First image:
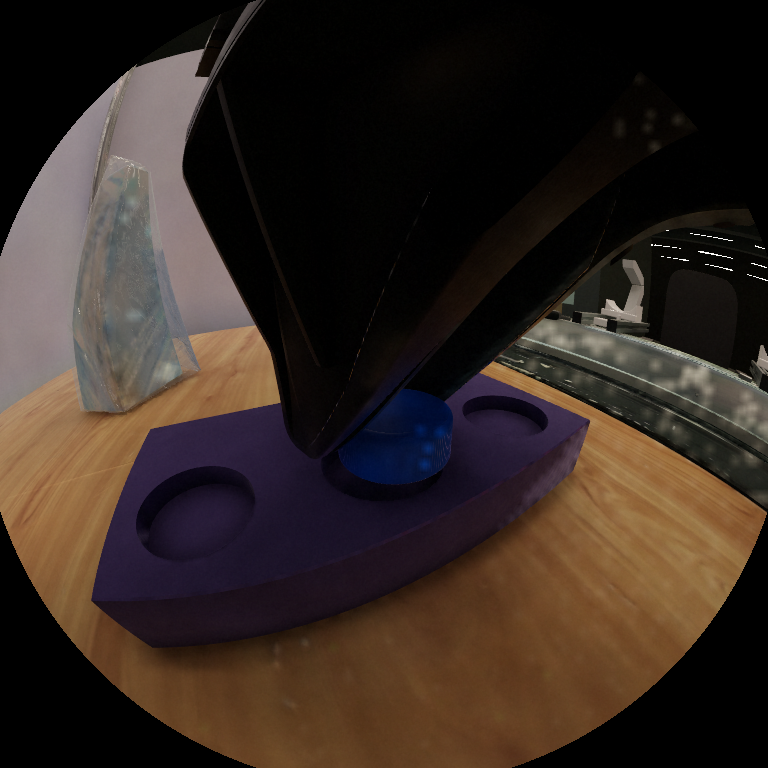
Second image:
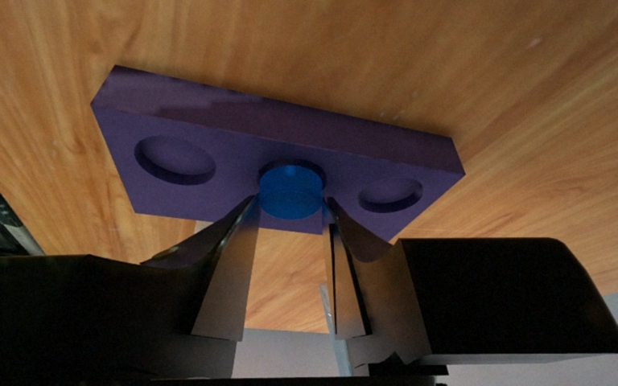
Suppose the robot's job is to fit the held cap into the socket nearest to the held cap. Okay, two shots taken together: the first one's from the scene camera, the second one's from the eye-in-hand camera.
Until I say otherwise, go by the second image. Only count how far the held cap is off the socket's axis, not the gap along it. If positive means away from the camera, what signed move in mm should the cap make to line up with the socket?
+4.9 mm

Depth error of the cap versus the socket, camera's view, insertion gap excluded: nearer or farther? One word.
nearer

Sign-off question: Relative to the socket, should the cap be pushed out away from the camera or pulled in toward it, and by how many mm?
Out away from the camera, 4.9 mm
